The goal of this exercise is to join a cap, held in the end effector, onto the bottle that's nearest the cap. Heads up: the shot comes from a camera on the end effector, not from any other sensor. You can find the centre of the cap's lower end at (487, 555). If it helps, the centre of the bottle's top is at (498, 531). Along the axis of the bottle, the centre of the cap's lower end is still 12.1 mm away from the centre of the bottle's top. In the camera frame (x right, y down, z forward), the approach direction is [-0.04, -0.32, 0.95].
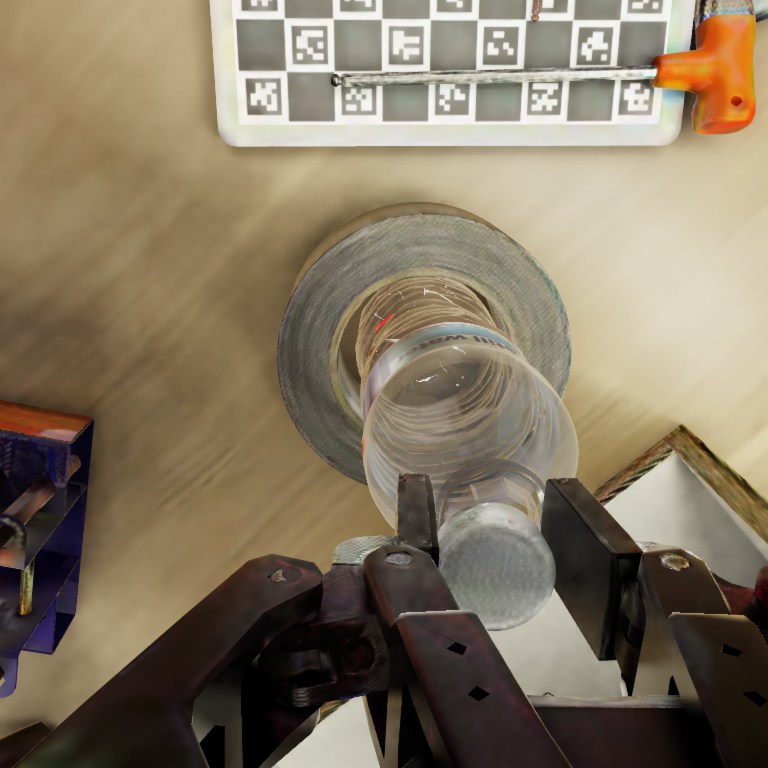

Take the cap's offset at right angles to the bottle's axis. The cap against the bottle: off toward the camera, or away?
toward the camera

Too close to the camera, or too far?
Too close.

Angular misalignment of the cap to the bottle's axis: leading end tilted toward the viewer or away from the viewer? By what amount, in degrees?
Away, 1 degree

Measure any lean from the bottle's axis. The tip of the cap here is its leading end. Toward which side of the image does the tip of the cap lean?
Left

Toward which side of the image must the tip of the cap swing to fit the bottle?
Right
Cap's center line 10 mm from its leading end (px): (496, 580)
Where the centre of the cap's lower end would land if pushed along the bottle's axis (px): (479, 528)
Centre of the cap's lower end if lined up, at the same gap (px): (508, 558)
